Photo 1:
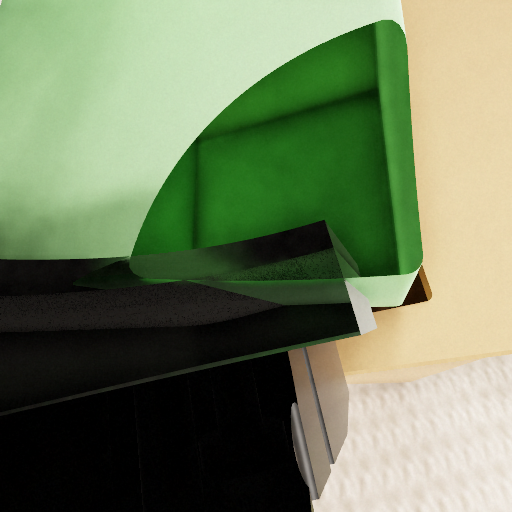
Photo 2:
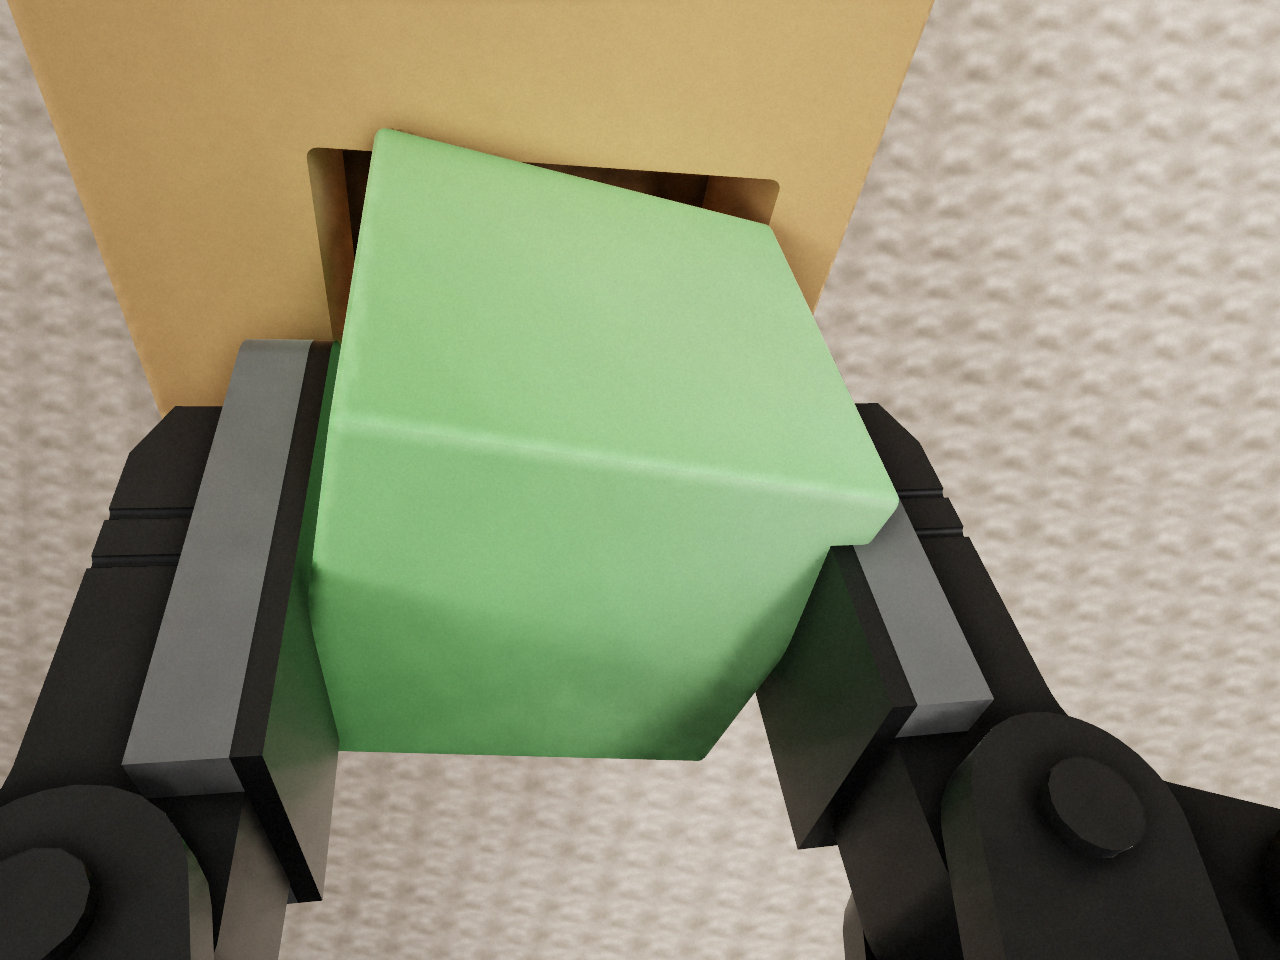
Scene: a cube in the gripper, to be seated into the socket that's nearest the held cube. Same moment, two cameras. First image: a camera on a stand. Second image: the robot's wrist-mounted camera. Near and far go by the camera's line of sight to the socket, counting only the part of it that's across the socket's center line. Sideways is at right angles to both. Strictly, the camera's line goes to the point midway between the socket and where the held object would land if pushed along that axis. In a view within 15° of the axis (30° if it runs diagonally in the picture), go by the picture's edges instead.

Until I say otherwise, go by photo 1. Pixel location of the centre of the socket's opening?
(273, 215)
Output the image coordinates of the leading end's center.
(279, 206)
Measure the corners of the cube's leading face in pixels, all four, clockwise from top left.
(197, 141), (378, 89), (403, 306), (190, 312)
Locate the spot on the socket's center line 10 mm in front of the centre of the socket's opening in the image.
(246, 197)
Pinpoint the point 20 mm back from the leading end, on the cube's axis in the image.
(224, 148)
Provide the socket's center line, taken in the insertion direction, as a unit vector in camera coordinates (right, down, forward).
[0.46, 0.18, 0.87]
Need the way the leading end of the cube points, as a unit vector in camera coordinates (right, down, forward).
[0.40, 0.20, 0.89]
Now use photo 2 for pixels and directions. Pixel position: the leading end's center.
(539, 340)
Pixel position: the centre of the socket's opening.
(540, 345)
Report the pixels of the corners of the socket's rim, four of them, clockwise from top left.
(304, 146), (782, 180), (692, 473), (352, 474)
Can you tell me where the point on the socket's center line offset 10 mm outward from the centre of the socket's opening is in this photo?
(547, 414)
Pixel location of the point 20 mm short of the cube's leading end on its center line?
(553, 481)
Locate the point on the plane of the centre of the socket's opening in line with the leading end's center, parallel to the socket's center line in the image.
(538, 328)
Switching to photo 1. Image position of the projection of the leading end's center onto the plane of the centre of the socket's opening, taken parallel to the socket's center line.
(283, 209)
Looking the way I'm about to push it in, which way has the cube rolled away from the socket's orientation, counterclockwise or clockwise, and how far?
Clockwise, 11°.
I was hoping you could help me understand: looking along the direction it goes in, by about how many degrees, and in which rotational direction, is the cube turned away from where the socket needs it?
11° clockwise
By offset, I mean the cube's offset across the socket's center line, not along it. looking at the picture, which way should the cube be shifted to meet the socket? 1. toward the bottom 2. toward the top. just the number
1
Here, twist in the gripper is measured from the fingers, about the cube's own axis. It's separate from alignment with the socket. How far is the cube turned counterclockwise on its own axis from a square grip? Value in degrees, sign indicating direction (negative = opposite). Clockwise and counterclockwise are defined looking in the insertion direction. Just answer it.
-12
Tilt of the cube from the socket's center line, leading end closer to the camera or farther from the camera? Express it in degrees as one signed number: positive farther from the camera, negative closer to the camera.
2
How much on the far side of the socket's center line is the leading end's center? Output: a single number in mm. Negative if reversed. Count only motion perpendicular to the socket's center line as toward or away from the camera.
-1.0
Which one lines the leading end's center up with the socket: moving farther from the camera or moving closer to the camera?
Farther
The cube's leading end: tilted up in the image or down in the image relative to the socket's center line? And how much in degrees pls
4° down
